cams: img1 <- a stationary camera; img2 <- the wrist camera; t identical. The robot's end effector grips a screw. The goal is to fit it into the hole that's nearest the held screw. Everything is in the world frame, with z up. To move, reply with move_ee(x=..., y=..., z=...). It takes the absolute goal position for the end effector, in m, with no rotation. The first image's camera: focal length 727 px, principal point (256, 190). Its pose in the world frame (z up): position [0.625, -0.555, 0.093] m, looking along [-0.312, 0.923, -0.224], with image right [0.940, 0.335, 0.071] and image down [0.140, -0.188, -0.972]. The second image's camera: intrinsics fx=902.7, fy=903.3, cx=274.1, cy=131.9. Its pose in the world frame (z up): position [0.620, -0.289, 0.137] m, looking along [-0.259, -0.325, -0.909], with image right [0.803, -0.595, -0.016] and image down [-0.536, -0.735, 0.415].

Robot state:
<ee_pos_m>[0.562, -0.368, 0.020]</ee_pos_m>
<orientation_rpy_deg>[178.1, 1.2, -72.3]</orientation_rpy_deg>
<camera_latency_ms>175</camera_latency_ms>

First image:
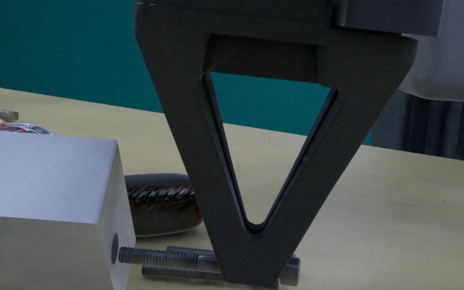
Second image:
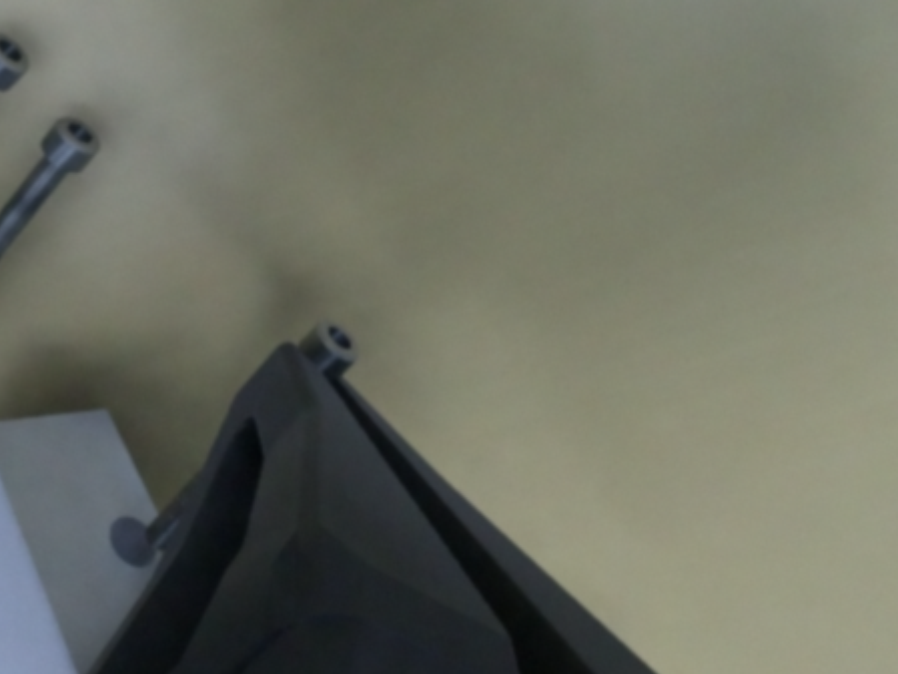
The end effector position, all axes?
[0.562, -0.368, 0.020]
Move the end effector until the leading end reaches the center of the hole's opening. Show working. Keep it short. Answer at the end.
Now at [0.562, -0.368, 0.020]
Move by [-0.003, 0.002, 0.001]
x: 0.562 - 0.003 = 0.559
y: -0.368 + 0.002 = -0.366
z: 0.020 + 0.001 = 0.021
Answer: move_ee(x=0.559, y=-0.366, z=0.021)
